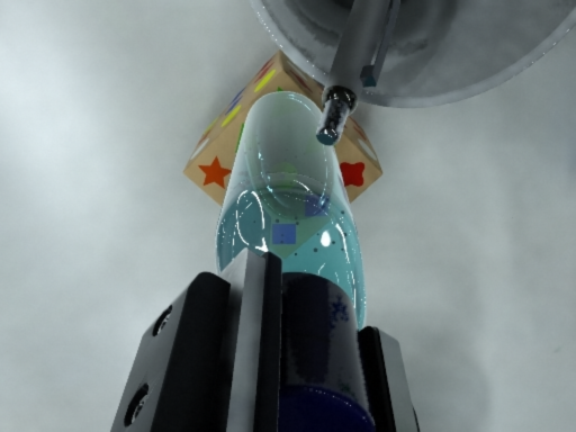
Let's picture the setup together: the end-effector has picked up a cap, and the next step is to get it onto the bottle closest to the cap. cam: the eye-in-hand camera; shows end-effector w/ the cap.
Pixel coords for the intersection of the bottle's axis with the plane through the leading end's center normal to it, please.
(294, 317)
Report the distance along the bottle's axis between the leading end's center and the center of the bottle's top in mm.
5 mm
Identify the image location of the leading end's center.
(293, 318)
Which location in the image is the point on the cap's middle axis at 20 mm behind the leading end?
(294, 407)
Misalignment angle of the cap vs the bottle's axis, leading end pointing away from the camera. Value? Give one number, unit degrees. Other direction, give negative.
-6.1
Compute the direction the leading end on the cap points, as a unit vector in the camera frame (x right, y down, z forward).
[0.00, -0.54, 0.84]
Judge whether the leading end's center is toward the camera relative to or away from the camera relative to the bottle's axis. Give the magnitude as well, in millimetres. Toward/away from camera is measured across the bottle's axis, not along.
0 mm
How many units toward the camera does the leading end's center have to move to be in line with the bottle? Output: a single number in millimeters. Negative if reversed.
0
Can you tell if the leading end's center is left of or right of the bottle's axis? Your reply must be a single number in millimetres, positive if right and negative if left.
0
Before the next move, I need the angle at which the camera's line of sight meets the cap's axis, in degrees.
44.1°
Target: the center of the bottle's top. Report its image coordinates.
(293, 303)
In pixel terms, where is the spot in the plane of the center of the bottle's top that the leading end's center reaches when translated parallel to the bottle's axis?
(293, 304)
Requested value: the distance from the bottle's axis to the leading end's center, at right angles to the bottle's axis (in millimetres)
0 mm
